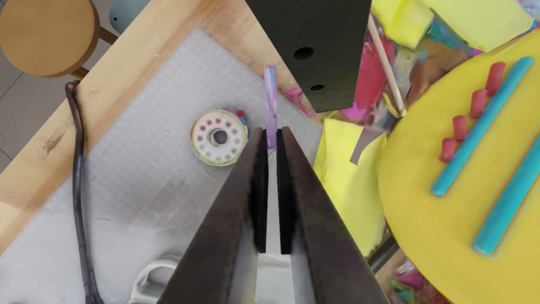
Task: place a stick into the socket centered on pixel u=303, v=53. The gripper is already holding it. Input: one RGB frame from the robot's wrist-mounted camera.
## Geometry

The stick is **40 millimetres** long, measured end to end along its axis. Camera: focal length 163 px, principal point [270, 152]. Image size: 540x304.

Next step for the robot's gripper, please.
Swing the stick's back end 2 degrees to the right and 11 degrees toward the viewer, pivoting on its leading end. Shift the stick 16.2 mm to the right and 1.9 mm toward the viewer. Then push it straight in.
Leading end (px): [270, 67]
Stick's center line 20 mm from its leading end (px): [271, 108]
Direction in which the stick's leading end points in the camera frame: [-0.03, -0.99, -0.14]
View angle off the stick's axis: 71 degrees
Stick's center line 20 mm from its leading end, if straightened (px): [271, 107]
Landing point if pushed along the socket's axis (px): [269, 60]
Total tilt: 11 degrees
